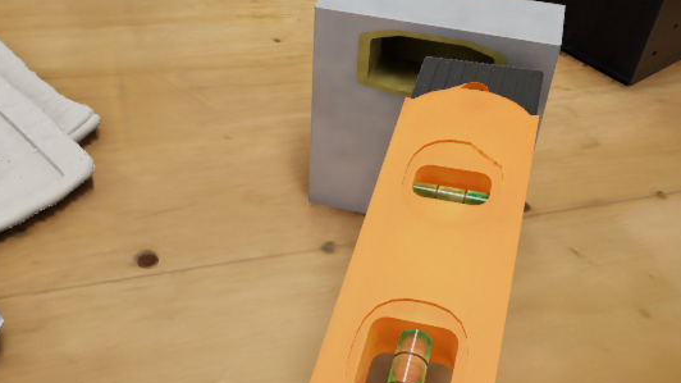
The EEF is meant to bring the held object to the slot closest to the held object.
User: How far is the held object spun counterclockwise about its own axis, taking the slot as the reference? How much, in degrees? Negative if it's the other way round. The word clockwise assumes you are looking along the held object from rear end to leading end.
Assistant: +3
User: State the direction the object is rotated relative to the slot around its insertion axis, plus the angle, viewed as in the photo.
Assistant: counterclockwise, 3°
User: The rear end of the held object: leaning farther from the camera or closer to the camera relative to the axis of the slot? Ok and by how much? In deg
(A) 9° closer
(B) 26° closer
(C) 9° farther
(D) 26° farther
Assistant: C
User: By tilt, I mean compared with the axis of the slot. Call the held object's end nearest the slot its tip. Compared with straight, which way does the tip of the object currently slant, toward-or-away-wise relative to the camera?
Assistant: Toward the camera
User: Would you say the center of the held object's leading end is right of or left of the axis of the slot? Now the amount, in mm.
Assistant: right, 17.7 mm
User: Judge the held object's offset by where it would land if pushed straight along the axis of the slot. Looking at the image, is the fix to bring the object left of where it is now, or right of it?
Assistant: The fix is to bring it left.
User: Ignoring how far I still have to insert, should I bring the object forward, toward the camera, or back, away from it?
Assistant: I should bring it back.
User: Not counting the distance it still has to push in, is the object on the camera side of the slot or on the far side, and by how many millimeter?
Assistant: On the camera side, 7.5 mm.
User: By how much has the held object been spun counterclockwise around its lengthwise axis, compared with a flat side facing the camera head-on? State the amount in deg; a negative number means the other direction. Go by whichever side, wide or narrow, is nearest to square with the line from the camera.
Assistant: +6
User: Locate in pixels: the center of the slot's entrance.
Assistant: (429, 68)
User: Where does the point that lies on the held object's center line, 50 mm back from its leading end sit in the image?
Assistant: (456, 176)
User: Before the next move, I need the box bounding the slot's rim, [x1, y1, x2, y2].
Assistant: [367, 35, 494, 100]
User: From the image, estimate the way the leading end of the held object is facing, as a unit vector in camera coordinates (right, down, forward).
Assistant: [0.28, -0.73, 0.62]
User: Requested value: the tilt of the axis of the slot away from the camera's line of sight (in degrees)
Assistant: 30°
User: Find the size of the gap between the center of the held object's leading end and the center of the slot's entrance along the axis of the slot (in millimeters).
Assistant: 5.9 mm
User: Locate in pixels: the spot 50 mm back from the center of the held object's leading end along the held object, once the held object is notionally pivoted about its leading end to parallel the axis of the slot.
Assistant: (462, 155)
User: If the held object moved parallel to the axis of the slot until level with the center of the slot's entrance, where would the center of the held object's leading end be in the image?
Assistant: (484, 63)
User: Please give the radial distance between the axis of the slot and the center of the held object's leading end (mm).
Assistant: 19.3 mm
